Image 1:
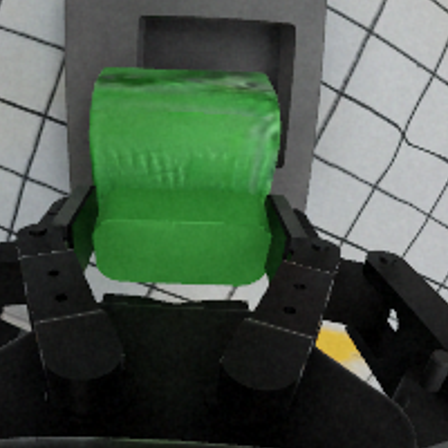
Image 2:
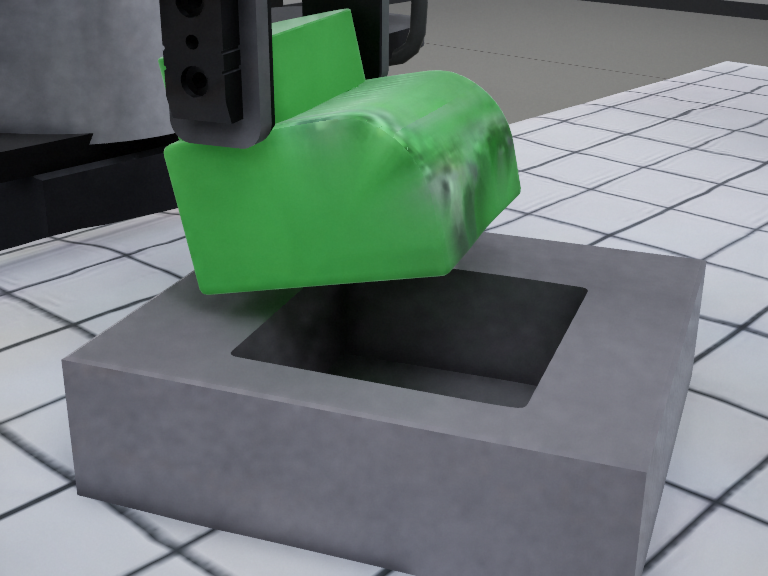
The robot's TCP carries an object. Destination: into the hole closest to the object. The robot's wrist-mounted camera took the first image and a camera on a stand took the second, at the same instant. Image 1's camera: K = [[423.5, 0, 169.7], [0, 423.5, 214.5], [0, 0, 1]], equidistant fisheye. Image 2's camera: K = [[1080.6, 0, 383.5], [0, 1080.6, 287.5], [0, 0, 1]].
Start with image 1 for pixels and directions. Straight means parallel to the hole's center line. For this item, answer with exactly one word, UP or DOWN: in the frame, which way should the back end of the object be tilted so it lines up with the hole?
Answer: UP
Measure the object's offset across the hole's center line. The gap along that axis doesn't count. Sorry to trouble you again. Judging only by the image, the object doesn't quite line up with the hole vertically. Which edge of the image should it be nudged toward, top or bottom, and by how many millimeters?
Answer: Top, 18.0 mm
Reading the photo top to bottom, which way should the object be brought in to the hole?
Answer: Toward the top
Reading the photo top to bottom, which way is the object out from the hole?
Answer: Toward the bottom
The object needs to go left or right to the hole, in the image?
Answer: Right
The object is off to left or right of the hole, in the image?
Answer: Left
